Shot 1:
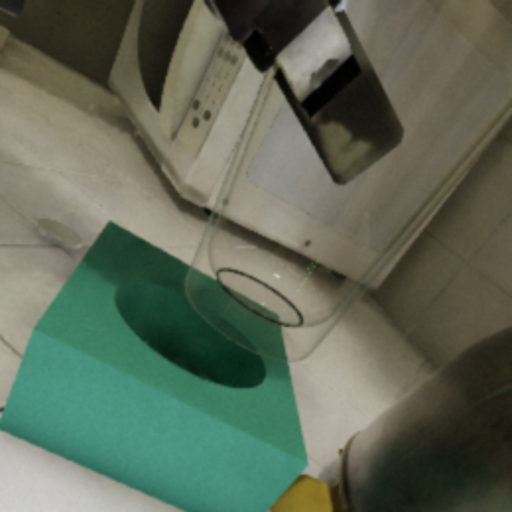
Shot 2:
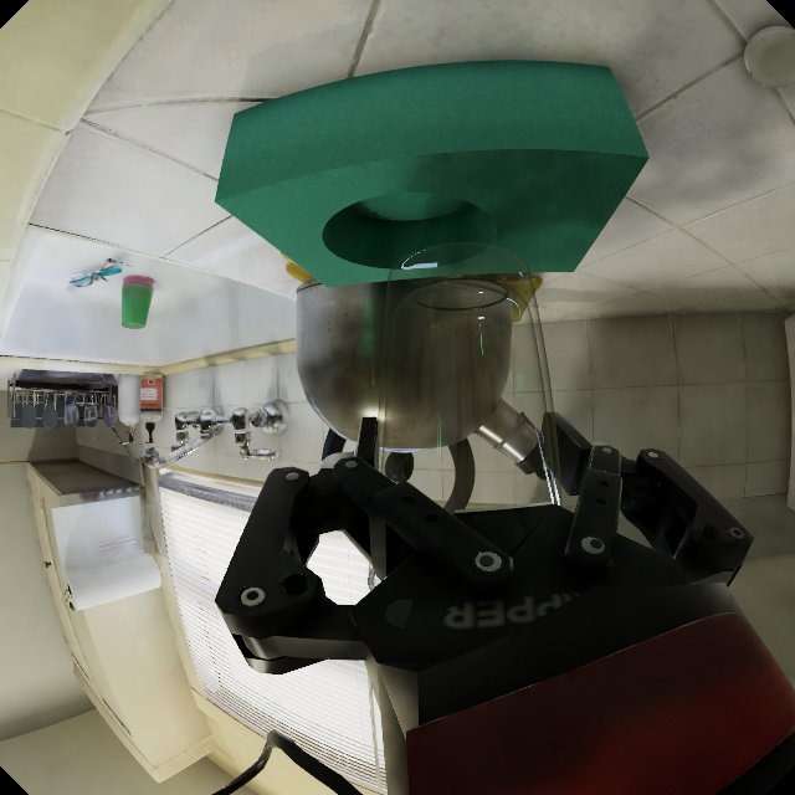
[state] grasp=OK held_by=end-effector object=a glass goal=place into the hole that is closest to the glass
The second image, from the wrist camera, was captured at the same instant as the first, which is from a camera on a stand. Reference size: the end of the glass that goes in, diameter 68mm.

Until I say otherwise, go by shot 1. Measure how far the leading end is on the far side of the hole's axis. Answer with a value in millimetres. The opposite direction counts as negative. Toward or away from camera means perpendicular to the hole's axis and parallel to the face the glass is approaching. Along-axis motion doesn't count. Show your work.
Shot 1: leading end at [245, 322], hole at [193, 332]
Shot 2: leading end at [458, 270], hole at [409, 238]
Let g be the gap along the axis, d the offset away from shot 1's camera, and s the offset to the right in shot 1
s ≈ 16.7 mm
In shot 1 it looks 15.3 mm out along the axis: 0.93 g + 0.37 d - 0.01 s = 15.3
In shot 2 it looks 21.5 mm across the axis (right is positive): 1.0 d - 0.05 s = 21.5
Solving: g = 7.7 mm, d = 22.3 mm
=> +22.3
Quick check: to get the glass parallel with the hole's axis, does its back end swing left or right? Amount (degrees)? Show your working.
Leading end at [245, 322]
50 mm back along its center line: [311, 211]
If it were straight, that would be at [314, 213]
The difference has a component of 3.9 px left
At about 2.58 px/mm, that's 3.9 / 2.58 = 1.5 mm
Its back end leans asin(1.5 / 50) = 2° that way, so its leading end points right
=> 2° right
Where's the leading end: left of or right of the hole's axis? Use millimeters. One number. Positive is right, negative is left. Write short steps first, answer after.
Leading end at [245, 322], hole at [193, 332]
Gap along the axis ≈ 7.9 mm
Pushed straight in, it lands at [235, 336]
Its miss has a component of 38.5 px right
Scale that way ≈ 2.31 px/mm
Offset = 38.5 / 2.31 = 16.7 mm
=> +16.7
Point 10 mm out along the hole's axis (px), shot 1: [205, 311]
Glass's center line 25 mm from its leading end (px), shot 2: [462, 323]
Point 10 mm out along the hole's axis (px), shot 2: [410, 260]
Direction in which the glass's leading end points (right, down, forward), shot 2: [-0.02, -1.00, 0.06]
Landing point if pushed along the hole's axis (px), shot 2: [457, 254]
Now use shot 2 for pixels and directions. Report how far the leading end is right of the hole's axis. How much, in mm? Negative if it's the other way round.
+20.1
